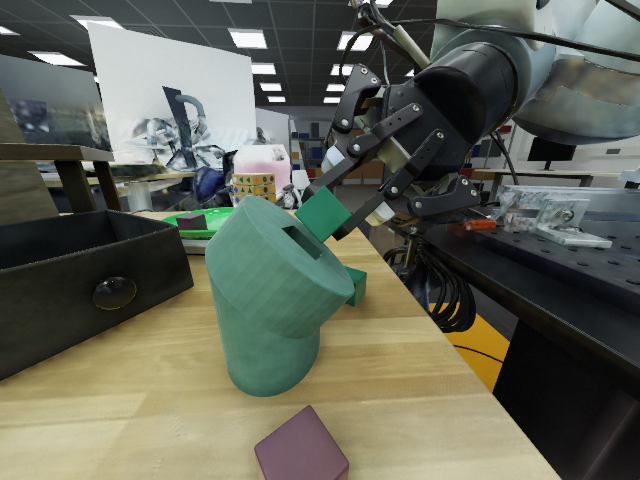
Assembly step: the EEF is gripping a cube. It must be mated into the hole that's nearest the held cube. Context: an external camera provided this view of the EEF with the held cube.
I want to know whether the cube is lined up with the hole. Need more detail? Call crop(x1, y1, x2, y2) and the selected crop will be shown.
crop(260, 180, 360, 280)
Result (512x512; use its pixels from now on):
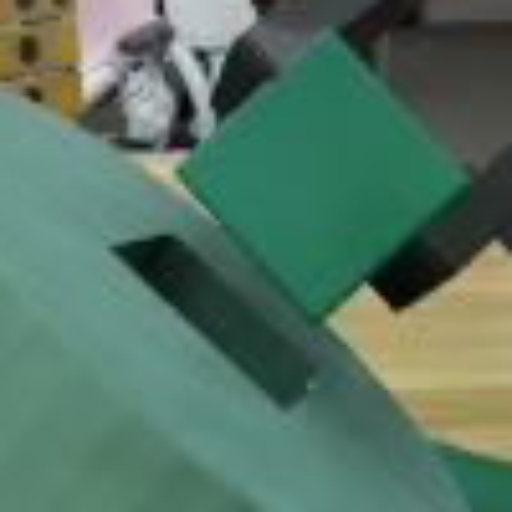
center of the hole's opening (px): [225, 315]
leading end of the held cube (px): [248, 256]
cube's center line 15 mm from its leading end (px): [334, 177]
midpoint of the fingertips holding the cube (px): [322, 186]
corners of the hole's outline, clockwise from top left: [106, 246], [172, 232], [323, 372], [290, 417]
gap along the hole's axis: 7.4 mm
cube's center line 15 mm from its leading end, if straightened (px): [326, 168]
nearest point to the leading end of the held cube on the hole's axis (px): [263, 273]
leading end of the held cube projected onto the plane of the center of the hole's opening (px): [210, 298]
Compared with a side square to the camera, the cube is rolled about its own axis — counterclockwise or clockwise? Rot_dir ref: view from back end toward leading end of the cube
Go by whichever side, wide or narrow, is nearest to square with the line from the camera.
clockwise
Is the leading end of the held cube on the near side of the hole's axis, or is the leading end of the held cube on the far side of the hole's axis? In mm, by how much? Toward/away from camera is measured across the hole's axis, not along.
Hard to tell from this view: probably between 2.0 mm to the near side and 10.0 mm to the far side. A closer look or another angle would help.
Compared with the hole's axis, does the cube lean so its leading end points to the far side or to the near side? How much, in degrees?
near side, 11 degrees
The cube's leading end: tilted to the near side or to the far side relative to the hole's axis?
near side
